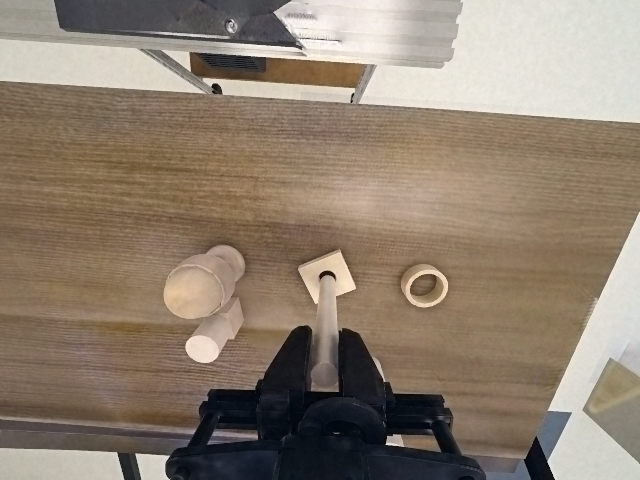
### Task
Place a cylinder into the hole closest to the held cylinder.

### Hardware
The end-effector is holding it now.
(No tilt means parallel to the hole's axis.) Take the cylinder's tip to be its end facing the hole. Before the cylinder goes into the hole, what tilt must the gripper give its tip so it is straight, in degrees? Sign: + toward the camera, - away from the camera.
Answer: +5°
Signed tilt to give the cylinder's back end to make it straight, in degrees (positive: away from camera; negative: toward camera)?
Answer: +5°
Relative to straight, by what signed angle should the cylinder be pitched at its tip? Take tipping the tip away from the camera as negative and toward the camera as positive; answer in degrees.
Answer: +5°
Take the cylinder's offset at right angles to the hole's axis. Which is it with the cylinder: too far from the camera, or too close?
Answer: Too far from the camera, 3.5 mm.
